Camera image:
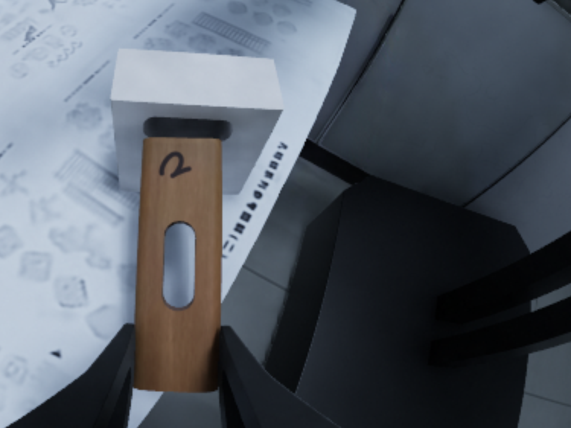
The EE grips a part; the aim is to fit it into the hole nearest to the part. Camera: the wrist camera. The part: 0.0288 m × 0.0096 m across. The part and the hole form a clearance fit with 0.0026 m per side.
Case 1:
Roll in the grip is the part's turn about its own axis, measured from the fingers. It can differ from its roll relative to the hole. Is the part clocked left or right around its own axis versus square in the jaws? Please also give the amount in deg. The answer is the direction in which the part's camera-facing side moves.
left, 1°
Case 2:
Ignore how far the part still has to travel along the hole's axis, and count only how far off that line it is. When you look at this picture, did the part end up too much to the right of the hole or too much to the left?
left
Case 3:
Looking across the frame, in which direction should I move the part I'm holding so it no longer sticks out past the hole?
To the right.
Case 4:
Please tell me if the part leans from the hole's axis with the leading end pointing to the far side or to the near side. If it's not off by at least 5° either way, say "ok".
near side
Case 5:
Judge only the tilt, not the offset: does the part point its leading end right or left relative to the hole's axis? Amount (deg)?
right, 1°
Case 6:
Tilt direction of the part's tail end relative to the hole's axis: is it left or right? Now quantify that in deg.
left, 1°
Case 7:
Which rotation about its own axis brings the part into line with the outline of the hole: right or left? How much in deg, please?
right, 6°
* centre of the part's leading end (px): [182, 142]
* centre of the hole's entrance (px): [188, 130]
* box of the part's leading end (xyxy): [142, 137, 221, 146]
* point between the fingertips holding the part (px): [177, 337]
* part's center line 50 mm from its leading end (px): [178, 281]
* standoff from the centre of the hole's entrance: 5.5 mm
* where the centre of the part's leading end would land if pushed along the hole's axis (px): [182, 129]
